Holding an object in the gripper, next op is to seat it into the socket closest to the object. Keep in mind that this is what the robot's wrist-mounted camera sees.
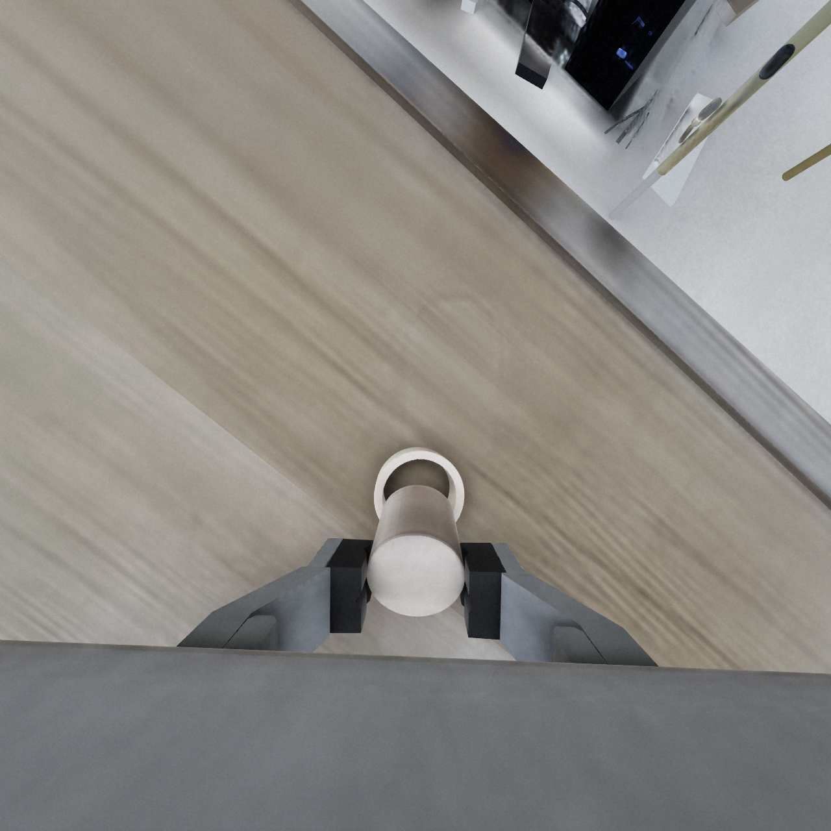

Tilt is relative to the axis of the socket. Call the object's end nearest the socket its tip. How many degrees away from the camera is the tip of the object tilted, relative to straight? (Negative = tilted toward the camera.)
-11.2°
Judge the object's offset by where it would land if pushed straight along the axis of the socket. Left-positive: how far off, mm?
3.3 mm
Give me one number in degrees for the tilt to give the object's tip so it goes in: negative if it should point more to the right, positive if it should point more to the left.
+10.9°
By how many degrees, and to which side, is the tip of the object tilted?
10.9° to the right
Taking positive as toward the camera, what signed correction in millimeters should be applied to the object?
+4.7 mm
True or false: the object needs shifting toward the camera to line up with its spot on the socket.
True
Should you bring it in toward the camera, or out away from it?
In toward the camera
